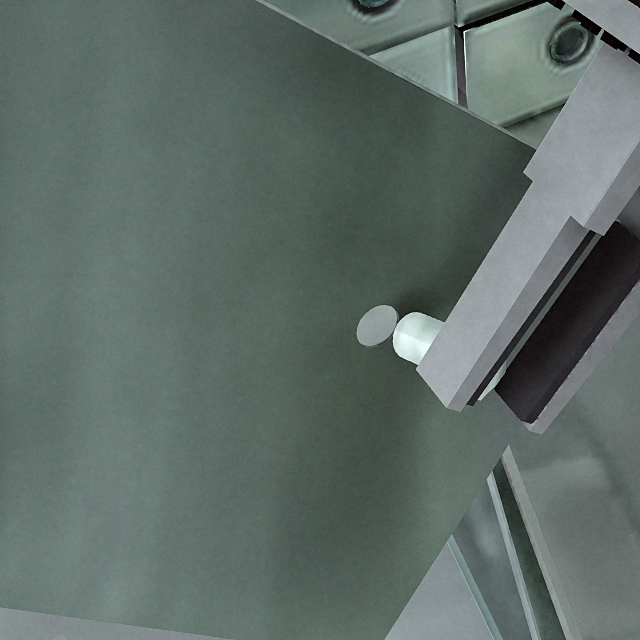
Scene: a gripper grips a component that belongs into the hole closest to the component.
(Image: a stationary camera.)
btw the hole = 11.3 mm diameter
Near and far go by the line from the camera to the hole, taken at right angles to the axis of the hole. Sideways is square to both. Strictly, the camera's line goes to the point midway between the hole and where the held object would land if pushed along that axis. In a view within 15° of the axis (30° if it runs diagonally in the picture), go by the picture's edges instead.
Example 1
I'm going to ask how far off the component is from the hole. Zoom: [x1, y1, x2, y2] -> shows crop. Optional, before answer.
[330, 250, 460, 380]
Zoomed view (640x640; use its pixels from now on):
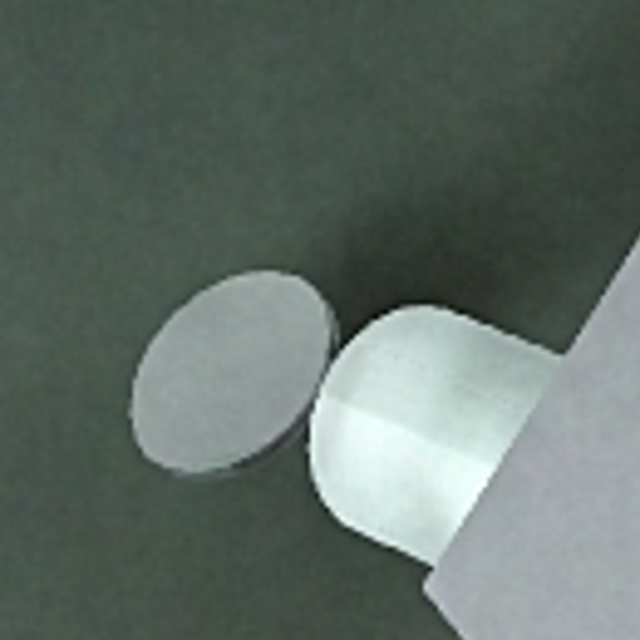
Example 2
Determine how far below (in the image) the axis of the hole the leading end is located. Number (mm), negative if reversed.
-3.8
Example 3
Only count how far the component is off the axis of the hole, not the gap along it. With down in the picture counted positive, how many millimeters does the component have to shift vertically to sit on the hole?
3.8 mm
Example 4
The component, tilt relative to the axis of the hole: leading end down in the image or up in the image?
down
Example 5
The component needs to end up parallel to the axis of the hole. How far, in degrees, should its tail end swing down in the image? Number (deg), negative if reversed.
13
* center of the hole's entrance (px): [235, 376]
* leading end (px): [395, 417]
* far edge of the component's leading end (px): [461, 479]
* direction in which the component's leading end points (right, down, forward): [-0.56, -0.25, 0.79]
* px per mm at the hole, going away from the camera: 15.4
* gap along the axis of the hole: 10.2 mm
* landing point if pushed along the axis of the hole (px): [286, 313]
